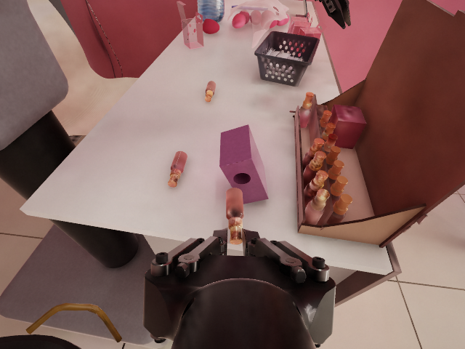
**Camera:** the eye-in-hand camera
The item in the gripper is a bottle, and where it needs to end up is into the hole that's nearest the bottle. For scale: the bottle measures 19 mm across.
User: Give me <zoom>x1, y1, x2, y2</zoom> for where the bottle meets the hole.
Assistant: <zoom>160, 150, 270, 260</zoom>
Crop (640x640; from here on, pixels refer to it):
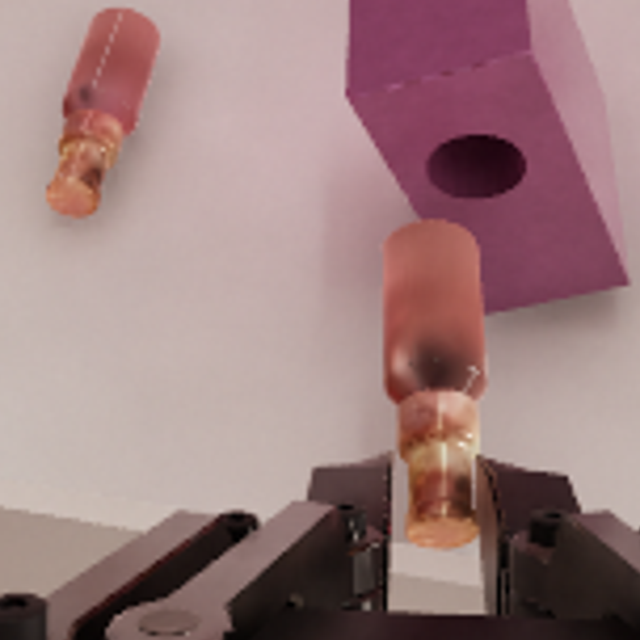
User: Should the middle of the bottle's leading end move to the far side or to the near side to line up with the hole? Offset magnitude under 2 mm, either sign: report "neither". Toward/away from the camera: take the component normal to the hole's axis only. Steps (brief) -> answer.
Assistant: Leading end at (429, 243), hole at (476, 168)
Gap along the axis ≈ 13.3 mm
Pushed straight in, it lands at (428, 190)
Its miss has a component of 20.8 px to the far side
Scale that way ≈ 3.15 px/mm
Offset = 20.8 / 3.15 = 6.6 mm
Final answer: Near side
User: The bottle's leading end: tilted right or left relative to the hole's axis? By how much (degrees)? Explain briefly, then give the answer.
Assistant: Leading end at (429, 243)
50 mm back along its center line: (440, 484)
If it were straight, that would be at (433, 482)
The difference has a component of 6.0 px right
At about 5.88 px/mm, that's 6.0 / 5.88 = 1.0 mm
Its tail end leans asin(1.0 / 50) = 1° that way, so its leading end points left
Final answer: Left, 1°
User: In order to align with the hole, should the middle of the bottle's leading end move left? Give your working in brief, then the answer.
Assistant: Leading end at (429, 243), hole at (476, 168)
Gap along the axis ≈ 13.3 mm
Pushed straight in, it lands at (428, 190)
Its miss has a component of 48.5 px left
Scale that way ≈ 5.01 px/mm
Offset = 48.5 / 5.01 = 9.7 mm
Final answer: No
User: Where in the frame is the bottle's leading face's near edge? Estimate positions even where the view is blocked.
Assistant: (427, 215)
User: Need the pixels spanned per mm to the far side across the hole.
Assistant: 3.2
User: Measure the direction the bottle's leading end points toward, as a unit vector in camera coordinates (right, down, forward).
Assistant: [-0.03, -0.77, 0.64]
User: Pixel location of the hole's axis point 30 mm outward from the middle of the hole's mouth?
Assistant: (482, 295)
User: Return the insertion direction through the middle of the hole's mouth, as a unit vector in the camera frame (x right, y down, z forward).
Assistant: [-0.01, -0.76, 0.65]
